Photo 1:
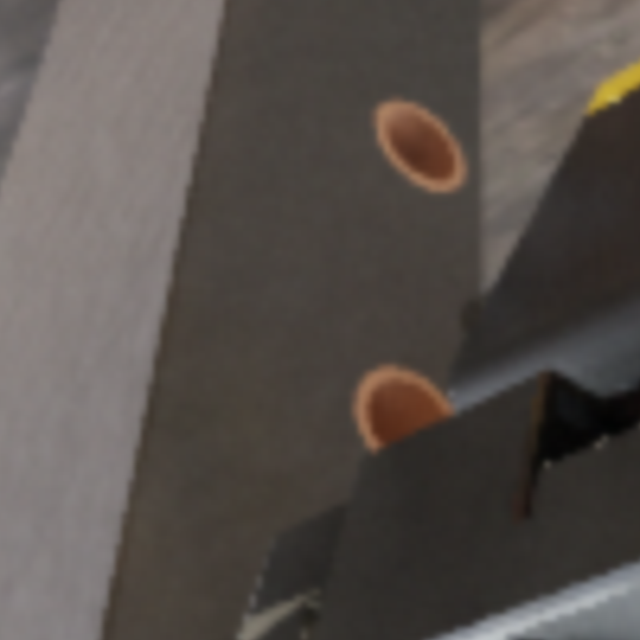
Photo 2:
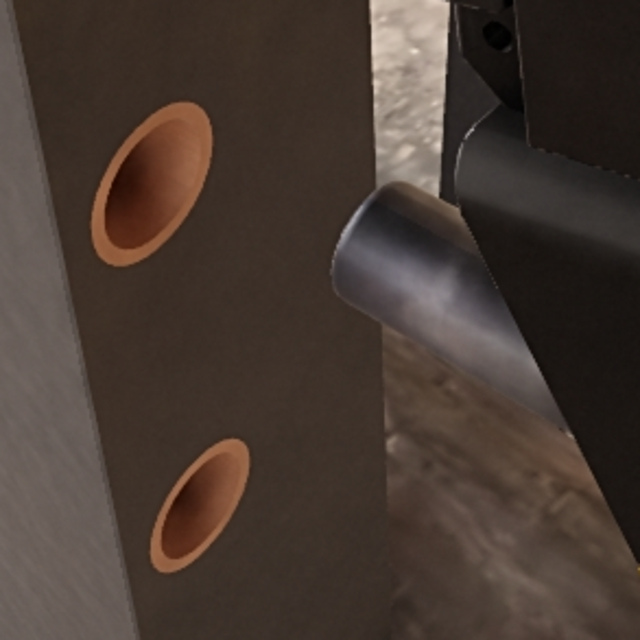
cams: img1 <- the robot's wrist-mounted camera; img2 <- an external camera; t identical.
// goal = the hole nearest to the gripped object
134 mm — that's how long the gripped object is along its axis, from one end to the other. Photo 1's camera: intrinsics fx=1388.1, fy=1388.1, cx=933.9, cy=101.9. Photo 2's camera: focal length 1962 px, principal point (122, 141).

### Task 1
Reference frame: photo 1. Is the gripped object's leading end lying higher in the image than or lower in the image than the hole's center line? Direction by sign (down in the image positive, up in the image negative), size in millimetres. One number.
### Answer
-3.2
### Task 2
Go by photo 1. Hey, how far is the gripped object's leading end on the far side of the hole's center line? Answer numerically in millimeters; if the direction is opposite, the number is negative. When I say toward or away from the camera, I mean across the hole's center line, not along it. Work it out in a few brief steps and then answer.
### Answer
Photo 1: leading end at (496, 338), hole at (411, 424)
Photo 2: leading end at (368, 237), hole at (153, 184)
Let g be the gap along the axis, d the offset away from photo 1's camera, and s the offset downward in photo 1
s ≈ -3.2 mm
In photo 1 it looks 15.5 mm out along the axis: 0.77 g + 0.64 d + 0.01 s = 15.5
In photo 2 it looks -6.0 mm across the axis (down is positive): 0.97 d + 0.25 s = -6.0
Solving: g = 24.6 mm, d = -5.4 mm
=> -5.4
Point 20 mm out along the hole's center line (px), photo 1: (505, 358)
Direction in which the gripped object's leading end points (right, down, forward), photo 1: [-0.78, 0.56, 0.26]
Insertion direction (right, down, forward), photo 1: [-0.79, 0.55, 0.27]
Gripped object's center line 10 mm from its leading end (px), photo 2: (449, 281)
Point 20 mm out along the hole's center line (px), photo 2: (298, 265)
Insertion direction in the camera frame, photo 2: [-0.74, -0.40, 0.54]
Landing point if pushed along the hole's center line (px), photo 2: (187, 140)
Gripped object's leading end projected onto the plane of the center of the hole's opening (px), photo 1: (377, 422)
